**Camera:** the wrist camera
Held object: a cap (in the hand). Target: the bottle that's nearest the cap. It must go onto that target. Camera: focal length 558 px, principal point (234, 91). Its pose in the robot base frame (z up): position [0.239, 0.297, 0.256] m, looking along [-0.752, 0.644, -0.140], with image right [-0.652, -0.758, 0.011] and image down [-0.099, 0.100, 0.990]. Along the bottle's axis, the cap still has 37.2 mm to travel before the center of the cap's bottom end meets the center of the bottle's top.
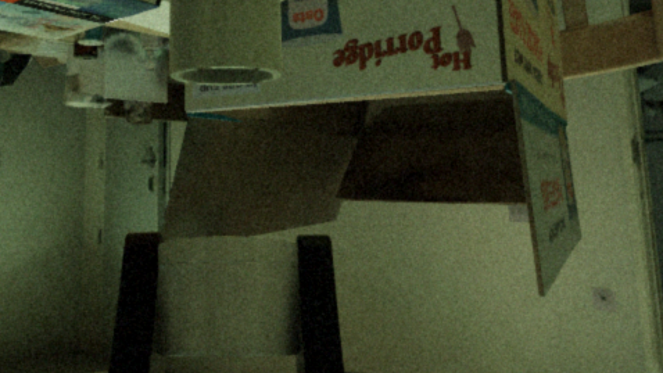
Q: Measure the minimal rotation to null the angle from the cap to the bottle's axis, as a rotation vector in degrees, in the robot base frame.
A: [-10, -12, 0]

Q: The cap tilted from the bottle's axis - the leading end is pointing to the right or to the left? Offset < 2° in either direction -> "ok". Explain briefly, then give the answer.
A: Leading end at (228, 247)
20 mm back along its center line: (228, 350)
If it were straight, that would be at (229, 345)
The difference has a component of 1.5 px to the left
At about 4.87 px/mm, that's 1.5 / 4.87 = 0.3 mm
Its back end leans asin(0.3 / 20) = 1° that way, so its leading end points to the right
=> ok

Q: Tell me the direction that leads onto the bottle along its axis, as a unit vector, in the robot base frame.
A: [0.00, 0.00, -1.00]

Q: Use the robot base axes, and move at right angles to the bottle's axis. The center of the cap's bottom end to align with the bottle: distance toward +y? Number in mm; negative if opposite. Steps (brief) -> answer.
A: Move to the right ≈ -0.2 mm, along [-0.66, -0.75, 0.00]
Move further from the camera ≈ 0.0 mm, along [-0.75, 0.66, 0.00]
y: -0.2 × -0.75 + 0.0 × 0.66 = 0.2 mm
=> 0.2

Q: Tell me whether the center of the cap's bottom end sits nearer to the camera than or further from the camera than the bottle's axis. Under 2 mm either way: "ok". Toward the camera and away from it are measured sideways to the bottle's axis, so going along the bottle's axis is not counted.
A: ok

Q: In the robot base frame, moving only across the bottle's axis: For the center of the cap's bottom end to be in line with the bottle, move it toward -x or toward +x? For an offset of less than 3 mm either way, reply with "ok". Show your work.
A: Move to the right ≈ -0.2 mm, along [-0.66, -0.75, 0.00]
Move further from the camera ≈ 0.0 mm, along [-0.75, 0.66, 0.00]
x: -0.2 × -0.66 + 0.0 × -0.75 = 0.1 mm
=> ok

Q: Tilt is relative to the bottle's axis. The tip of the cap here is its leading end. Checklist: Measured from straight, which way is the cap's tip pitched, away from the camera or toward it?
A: The tip is pitched 16° away from the camera.

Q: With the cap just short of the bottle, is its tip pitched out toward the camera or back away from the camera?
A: Back away from the camera
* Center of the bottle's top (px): (226, 76)
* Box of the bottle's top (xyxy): [170, 66, 282, 85]
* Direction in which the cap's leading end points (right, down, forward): [0.00, -0.92, 0.40]
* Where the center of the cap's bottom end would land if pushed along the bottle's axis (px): (226, 77)
